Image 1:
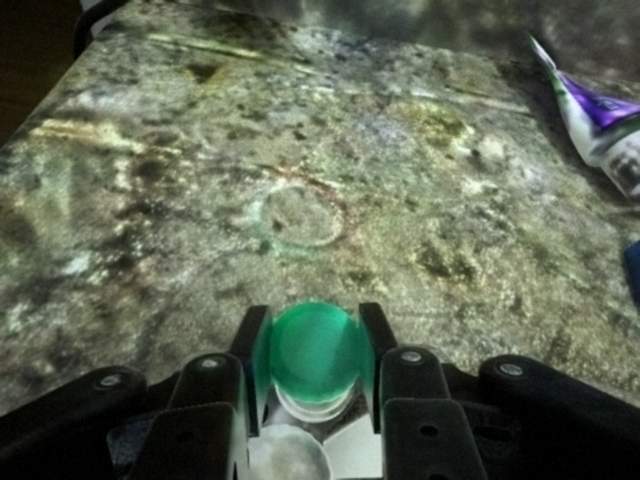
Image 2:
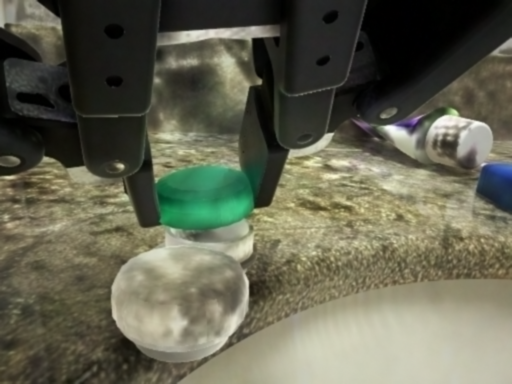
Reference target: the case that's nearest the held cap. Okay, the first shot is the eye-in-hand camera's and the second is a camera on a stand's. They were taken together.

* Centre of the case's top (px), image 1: (316, 374)
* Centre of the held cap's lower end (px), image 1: (314, 353)
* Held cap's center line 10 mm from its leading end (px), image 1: (314, 344)
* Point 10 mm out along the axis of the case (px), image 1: (319, 365)
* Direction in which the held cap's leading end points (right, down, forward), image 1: [-0.02, 0.51, 0.86]
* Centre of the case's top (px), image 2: (210, 226)
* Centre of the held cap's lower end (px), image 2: (204, 207)
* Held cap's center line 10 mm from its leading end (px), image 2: (201, 178)
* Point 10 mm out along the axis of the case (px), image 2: (210, 195)
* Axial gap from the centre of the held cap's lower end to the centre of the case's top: 4.1 mm
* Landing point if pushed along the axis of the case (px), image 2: (204, 219)
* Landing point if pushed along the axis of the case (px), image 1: (313, 357)

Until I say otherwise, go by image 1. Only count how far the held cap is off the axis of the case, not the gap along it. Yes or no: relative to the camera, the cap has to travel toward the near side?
Yes

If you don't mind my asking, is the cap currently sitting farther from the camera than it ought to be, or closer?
farther

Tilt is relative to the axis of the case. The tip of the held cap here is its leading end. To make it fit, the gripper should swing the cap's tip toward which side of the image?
Left

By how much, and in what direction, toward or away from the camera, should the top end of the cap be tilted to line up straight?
5° away from the camera

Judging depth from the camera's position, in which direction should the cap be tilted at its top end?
Away from the camera's position

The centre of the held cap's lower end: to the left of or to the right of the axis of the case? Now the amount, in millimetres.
2.9 mm left

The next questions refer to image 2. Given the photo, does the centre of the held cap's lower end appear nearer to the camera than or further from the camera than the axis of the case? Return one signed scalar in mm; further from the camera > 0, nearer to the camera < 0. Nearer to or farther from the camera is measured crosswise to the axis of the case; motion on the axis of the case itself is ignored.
5.5

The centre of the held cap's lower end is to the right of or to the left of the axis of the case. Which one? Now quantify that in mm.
1.8 mm left
